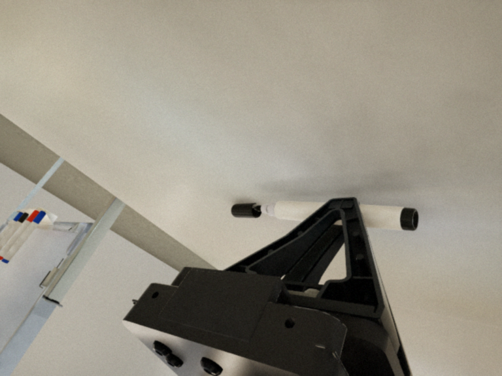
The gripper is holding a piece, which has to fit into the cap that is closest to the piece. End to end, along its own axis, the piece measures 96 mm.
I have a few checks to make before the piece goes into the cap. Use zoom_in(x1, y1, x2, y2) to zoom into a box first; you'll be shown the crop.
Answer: zoom_in(210, 160, 310, 260)
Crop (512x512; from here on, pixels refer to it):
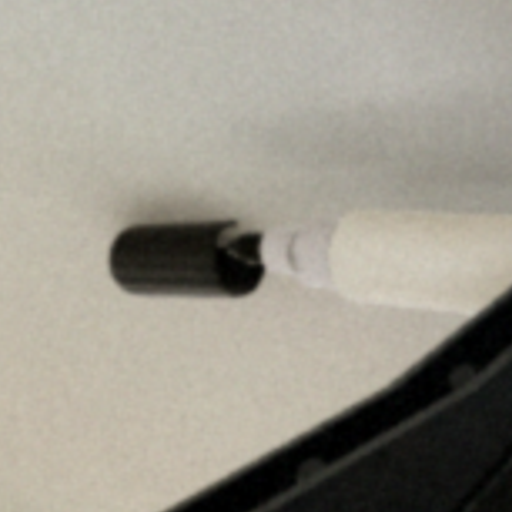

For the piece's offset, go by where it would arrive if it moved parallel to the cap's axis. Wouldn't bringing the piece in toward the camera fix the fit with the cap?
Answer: No

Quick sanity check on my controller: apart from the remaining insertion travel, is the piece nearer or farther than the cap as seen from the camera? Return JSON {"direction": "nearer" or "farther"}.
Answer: {"direction": "nearer"}

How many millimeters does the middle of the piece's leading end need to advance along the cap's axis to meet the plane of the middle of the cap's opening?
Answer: 10.2 mm

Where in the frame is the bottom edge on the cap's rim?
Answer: (241, 291)

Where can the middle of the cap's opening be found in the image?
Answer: (240, 258)

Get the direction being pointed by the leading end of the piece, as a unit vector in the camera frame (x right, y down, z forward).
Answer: [-0.73, -0.01, 0.68]

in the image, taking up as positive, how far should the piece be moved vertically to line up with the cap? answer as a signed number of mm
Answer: -1.7 mm

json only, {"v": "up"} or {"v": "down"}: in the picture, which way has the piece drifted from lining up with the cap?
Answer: {"v": "up"}

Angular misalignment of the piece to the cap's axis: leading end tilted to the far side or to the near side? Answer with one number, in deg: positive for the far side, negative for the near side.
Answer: -3

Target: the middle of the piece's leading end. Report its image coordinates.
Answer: (230, 245)

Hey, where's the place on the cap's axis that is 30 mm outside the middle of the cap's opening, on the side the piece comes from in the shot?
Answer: (413, 255)

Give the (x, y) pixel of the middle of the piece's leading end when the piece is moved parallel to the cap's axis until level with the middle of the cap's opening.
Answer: (175, 247)

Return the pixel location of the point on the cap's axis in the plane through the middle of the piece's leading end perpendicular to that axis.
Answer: (295, 257)

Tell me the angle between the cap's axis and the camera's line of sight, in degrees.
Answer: 45 deg
